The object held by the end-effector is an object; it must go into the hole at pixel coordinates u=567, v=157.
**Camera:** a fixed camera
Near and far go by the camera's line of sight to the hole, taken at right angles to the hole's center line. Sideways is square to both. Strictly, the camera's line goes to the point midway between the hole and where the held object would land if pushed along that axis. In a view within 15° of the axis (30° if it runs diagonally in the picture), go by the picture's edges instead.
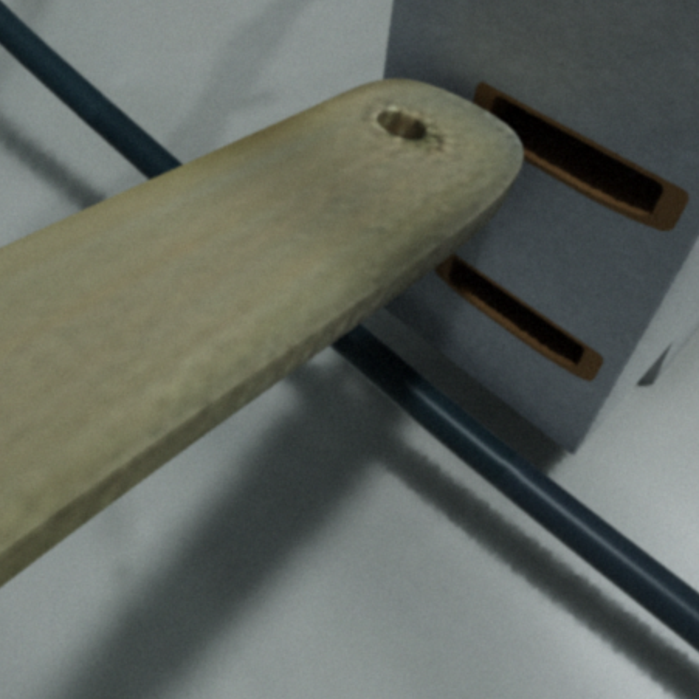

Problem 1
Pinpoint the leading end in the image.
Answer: [470, 118]

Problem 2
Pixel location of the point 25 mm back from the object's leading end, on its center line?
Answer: [390, 170]

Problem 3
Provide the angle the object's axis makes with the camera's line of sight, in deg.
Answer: 29.7

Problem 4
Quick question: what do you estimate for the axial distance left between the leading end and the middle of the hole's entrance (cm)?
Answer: 0.2

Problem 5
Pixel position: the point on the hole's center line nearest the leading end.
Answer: [559, 163]

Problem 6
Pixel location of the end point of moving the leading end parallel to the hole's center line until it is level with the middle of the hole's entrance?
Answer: [478, 113]

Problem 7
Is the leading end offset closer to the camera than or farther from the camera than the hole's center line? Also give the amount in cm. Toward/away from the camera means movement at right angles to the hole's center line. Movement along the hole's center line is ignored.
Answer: 1.0 cm farther

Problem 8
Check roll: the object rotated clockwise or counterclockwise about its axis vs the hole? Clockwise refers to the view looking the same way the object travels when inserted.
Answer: clockwise

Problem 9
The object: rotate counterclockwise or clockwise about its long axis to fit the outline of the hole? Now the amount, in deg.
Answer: 4.9° counterclockwise

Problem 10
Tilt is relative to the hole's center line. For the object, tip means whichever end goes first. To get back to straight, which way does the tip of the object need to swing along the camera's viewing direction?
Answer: Toward the camera

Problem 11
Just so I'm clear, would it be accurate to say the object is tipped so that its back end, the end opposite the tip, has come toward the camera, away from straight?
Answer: Yes
